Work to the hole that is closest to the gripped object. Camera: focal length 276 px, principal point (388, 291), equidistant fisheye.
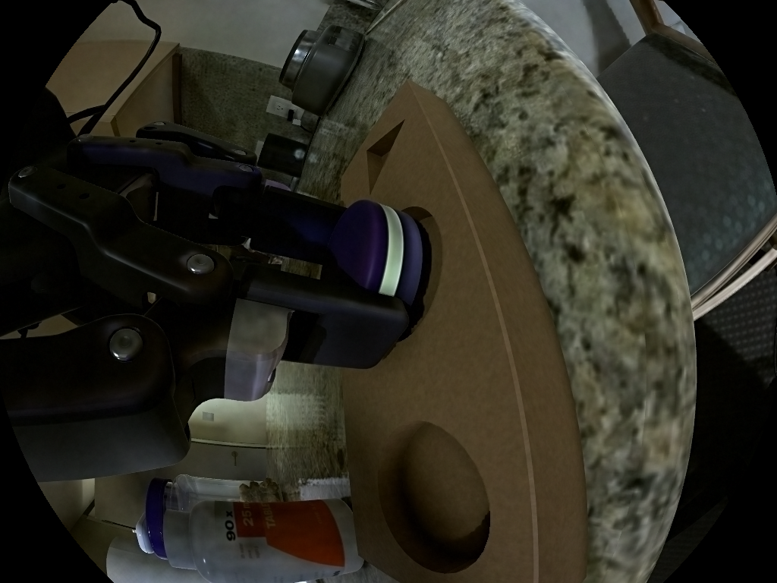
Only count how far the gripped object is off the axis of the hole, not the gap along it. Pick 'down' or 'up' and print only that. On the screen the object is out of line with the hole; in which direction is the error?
down
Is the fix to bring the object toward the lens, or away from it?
Toward the lens, 5.9 mm.
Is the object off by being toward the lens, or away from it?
Away from the lens, 5.9 mm.
